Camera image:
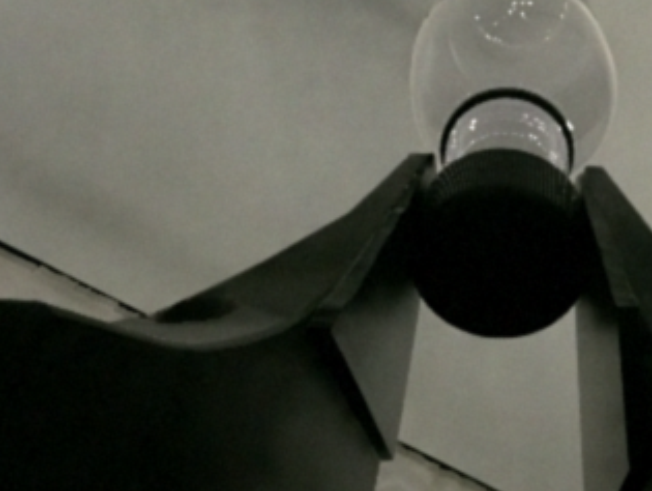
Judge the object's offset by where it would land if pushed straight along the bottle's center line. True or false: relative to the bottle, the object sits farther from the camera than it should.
False
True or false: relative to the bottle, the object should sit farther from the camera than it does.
True
